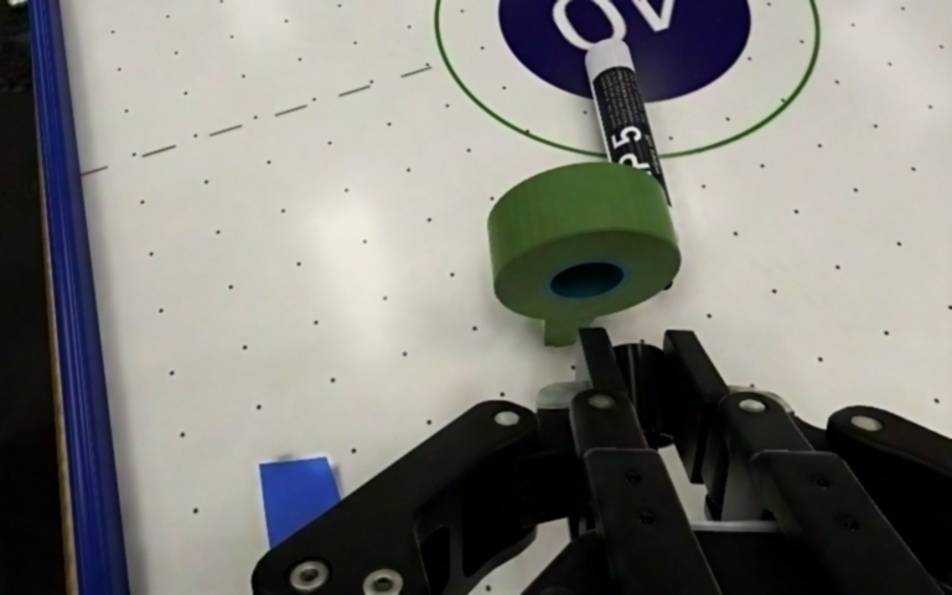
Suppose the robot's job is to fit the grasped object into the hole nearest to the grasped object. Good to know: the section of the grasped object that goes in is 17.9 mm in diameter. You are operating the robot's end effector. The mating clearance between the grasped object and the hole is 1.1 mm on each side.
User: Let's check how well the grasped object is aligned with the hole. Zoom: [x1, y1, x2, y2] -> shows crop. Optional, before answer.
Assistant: [480, 200, 720, 440]
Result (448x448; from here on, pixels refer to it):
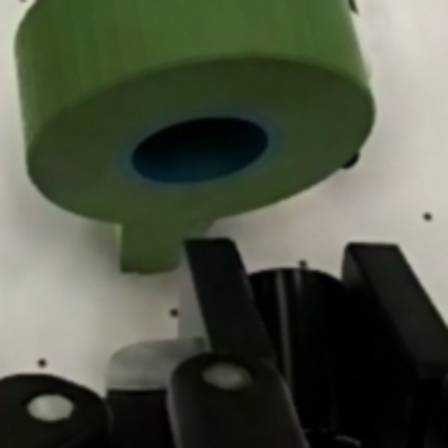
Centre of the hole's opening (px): x=199, y=151
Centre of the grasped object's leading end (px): x=284, y=288
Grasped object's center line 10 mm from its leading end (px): x=289, y=357
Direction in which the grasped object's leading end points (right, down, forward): [0.04, -0.89, 0.45]
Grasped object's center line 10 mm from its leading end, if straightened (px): x=298, y=356
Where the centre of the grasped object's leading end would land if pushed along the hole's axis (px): x=255, y=149
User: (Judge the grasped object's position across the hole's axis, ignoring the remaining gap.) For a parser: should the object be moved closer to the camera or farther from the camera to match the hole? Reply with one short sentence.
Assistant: It should be moved closer to the camera.
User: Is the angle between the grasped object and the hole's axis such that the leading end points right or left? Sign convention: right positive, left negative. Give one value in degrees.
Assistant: 7
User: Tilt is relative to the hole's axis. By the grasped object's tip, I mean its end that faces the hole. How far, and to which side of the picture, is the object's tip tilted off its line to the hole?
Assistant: 7° to the right
